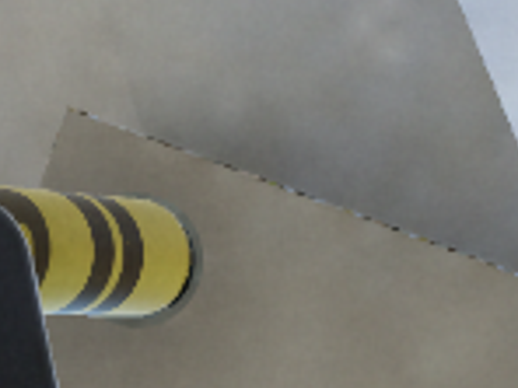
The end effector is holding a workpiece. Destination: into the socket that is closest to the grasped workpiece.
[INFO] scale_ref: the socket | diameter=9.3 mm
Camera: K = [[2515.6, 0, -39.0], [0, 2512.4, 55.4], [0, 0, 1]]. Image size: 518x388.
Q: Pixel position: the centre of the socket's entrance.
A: (136, 259)
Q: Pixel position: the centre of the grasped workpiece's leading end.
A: (142, 257)
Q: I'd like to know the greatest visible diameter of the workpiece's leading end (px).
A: 116 px
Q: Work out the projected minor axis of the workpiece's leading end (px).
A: 101 px
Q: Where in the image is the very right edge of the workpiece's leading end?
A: (193, 256)
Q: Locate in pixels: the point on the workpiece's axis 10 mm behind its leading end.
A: (69, 253)
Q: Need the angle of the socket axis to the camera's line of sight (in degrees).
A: 8°
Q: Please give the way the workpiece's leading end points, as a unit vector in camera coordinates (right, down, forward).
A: [0.55, 0.09, 0.83]
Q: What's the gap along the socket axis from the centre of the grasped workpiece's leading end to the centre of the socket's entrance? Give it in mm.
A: Can't tell exactly from nearly end-on: roughly 17 to 38 mm. A side view would settle it.
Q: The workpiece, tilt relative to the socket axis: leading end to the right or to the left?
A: right
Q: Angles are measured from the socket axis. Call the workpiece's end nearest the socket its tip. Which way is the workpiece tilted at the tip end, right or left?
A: Right
